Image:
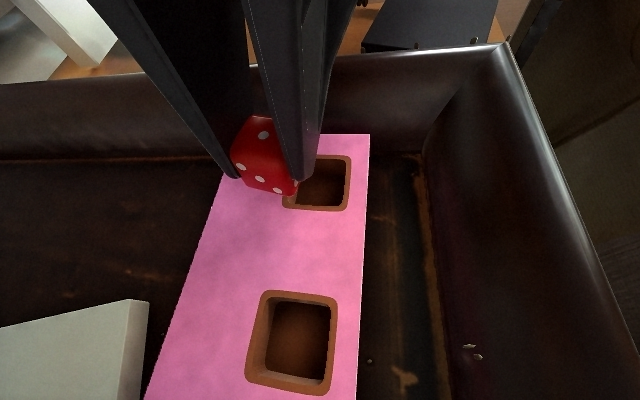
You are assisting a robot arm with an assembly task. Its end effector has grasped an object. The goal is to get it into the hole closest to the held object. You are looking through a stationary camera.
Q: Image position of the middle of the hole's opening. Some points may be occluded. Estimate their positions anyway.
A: (317, 180)
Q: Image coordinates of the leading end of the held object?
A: (280, 173)
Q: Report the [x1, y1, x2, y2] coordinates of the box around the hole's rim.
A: [285, 158, 347, 207]
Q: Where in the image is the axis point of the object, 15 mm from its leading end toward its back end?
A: (263, 135)
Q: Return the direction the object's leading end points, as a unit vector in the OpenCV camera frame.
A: [0.12, 0.51, 0.85]
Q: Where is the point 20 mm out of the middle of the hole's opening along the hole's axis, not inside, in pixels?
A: (305, 138)
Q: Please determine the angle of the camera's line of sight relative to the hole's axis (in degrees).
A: 33 degrees
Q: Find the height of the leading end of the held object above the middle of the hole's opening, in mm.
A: 10 mm
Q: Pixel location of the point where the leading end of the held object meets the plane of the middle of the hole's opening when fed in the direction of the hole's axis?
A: (288, 191)
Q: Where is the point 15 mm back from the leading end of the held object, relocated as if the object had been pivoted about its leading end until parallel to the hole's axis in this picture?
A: (261, 137)
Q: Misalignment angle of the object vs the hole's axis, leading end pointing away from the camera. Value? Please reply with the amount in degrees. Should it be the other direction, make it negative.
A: -3
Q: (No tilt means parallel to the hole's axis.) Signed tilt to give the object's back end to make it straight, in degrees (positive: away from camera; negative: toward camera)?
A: -3°
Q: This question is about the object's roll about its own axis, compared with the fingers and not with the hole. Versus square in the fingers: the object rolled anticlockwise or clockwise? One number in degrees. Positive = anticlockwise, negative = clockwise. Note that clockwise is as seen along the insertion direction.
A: -12
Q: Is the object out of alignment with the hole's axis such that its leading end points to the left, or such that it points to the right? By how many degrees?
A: left, 2 degrees
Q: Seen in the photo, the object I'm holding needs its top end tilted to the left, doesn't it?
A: Yes
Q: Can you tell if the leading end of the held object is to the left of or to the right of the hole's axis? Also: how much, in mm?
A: left, 10 mm
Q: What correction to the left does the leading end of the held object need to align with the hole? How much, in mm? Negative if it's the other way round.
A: -10
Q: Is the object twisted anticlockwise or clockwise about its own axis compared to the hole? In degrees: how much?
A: clockwise, 11 degrees
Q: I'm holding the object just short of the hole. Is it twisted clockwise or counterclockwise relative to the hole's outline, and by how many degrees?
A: Clockwise, 11 degrees.
